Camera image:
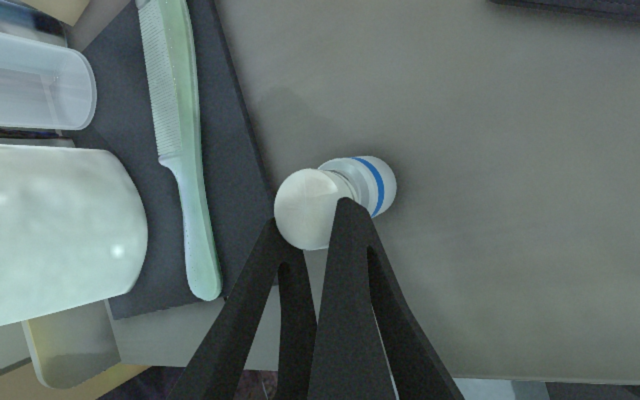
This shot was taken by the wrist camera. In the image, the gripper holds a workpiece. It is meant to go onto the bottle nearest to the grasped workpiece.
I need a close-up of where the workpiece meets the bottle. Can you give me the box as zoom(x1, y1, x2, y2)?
zoom(250, 130, 380, 260)
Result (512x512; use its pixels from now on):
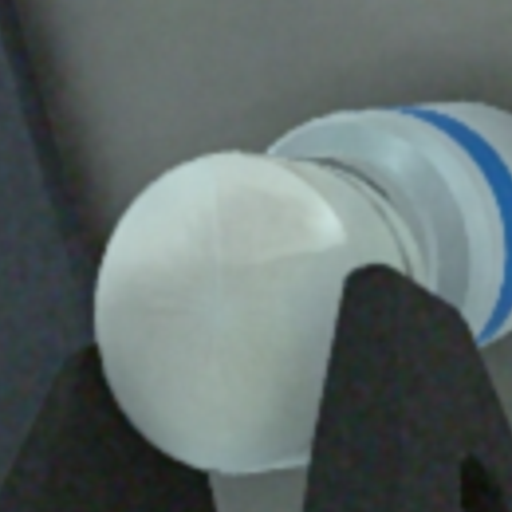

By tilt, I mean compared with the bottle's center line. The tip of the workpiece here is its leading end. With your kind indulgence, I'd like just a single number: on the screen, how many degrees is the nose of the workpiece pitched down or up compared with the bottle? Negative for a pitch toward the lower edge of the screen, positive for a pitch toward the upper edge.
-9°

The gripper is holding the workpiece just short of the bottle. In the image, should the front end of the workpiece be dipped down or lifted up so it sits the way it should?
up

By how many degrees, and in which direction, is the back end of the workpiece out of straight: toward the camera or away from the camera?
3°, toward the camera

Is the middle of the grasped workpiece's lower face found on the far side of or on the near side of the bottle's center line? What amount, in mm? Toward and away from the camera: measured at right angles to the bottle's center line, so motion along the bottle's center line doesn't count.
1.1 mm to the near side

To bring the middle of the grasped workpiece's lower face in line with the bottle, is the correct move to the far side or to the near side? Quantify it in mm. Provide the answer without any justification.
1.1 mm to the far side

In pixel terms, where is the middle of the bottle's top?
(313, 265)

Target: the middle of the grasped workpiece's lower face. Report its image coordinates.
(290, 313)

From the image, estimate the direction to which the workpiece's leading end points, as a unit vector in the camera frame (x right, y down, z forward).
[0.50, 0.03, 0.87]

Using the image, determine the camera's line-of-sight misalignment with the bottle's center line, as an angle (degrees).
30

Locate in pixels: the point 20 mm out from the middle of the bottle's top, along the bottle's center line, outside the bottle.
(199, 296)

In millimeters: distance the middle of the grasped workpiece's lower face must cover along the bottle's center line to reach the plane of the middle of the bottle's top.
8.6 mm

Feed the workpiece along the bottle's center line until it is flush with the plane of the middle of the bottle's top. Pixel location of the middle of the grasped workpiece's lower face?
(334, 298)

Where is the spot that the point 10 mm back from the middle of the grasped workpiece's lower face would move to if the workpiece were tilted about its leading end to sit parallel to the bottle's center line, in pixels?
(231, 332)

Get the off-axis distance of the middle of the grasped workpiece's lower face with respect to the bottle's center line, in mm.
3.8

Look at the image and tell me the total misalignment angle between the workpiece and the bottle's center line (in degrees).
10
